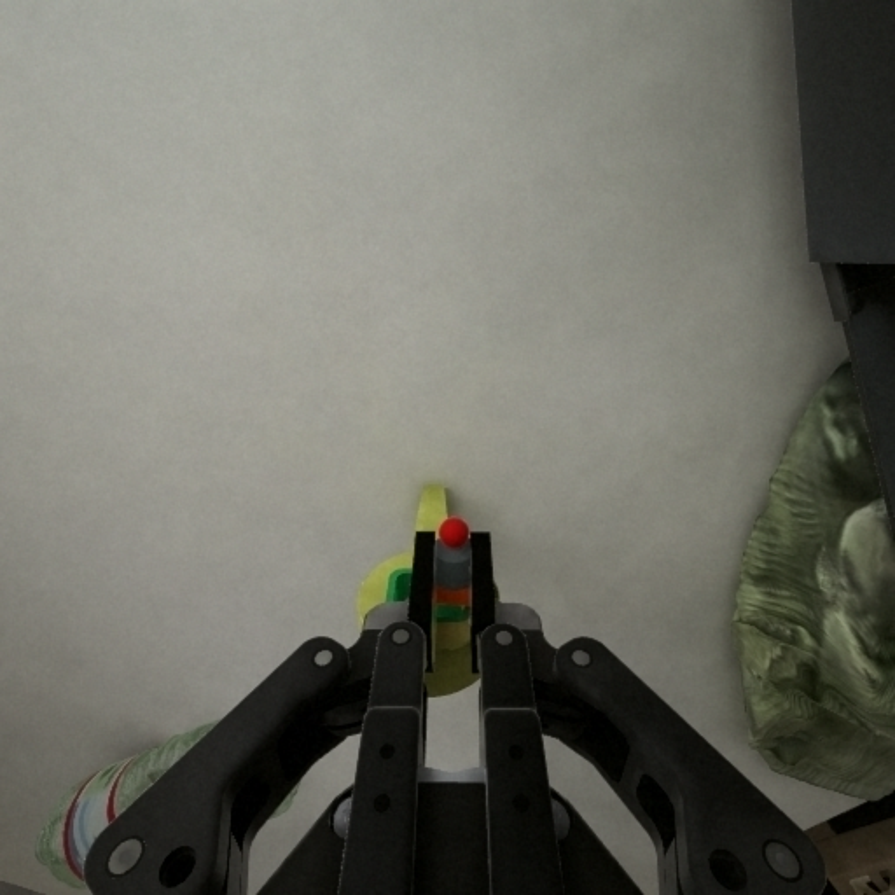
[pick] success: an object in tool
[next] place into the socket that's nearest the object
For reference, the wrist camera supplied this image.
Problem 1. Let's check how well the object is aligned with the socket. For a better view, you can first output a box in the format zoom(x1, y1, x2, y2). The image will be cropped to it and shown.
zoom(340, 470, 580, 710)
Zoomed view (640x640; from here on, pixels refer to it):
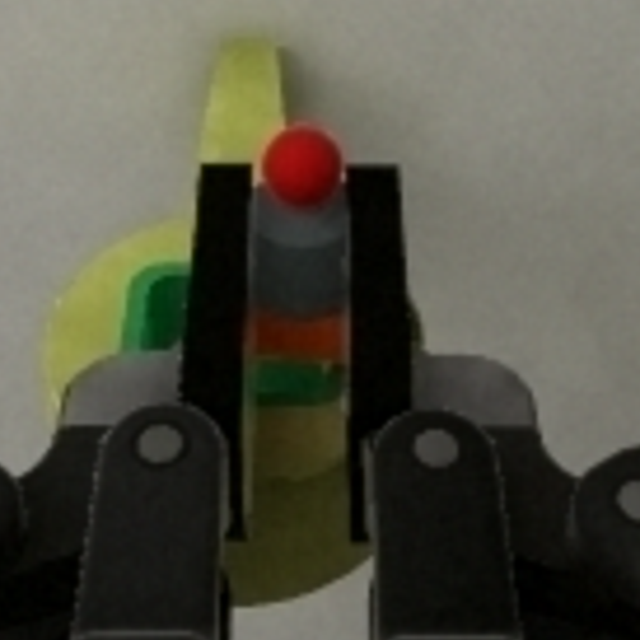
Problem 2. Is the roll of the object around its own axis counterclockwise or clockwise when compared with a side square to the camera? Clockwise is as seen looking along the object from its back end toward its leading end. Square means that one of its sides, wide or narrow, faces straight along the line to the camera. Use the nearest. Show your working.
Across its leading end, its midline runs from [234, 315] to [373, 326]
Square to the camera, that would run from [233, 321] to [373, 320]
So it's rolled about 6° clockwise
Answer: Clockwise
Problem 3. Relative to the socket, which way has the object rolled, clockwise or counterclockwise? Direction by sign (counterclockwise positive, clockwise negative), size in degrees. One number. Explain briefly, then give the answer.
Across its leading end, its midline runs from [234, 315] to [373, 326]
Matched to the socket, that would run from [233, 321] to [373, 320]
So it's rolled about 7° clockwise
Answer: -7
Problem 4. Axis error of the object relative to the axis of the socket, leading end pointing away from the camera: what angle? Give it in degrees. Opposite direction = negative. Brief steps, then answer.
If it were straight, the object would be seen about 47° from end-on
It's seen about 43° from end-on
Its back end leans 47 - 43 = 4° toward the camera, so its leading end points away from the camera
Answer: 4
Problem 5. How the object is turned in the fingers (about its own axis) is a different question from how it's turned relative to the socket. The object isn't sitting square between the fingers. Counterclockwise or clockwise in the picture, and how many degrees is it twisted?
Clockwise, 6°
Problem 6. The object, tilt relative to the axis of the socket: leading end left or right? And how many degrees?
1° right
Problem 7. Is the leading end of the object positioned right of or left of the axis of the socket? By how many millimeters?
8.9 mm right
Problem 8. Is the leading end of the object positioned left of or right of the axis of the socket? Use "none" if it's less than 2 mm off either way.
Right
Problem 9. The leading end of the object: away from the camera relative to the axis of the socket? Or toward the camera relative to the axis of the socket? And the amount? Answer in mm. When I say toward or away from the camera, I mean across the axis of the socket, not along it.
0.7 mm toward
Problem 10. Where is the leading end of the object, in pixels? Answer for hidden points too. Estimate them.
[303, 321]
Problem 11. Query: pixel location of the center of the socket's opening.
[234, 330]
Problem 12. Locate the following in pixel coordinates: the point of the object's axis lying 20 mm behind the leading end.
[302, 204]
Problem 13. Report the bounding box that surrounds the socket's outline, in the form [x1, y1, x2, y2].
[134, 274, 330, 393]
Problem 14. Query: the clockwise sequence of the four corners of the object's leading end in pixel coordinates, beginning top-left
[242, 273], [377, 283], [370, 373], [225, 362]
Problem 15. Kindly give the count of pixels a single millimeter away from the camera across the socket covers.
5.5
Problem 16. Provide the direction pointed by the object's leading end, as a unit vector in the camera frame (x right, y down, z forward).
[0.01, 0.86, 0.52]
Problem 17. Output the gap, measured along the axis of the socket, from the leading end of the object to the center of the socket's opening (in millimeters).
2.2
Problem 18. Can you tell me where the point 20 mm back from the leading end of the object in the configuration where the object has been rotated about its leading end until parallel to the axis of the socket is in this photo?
[305, 197]
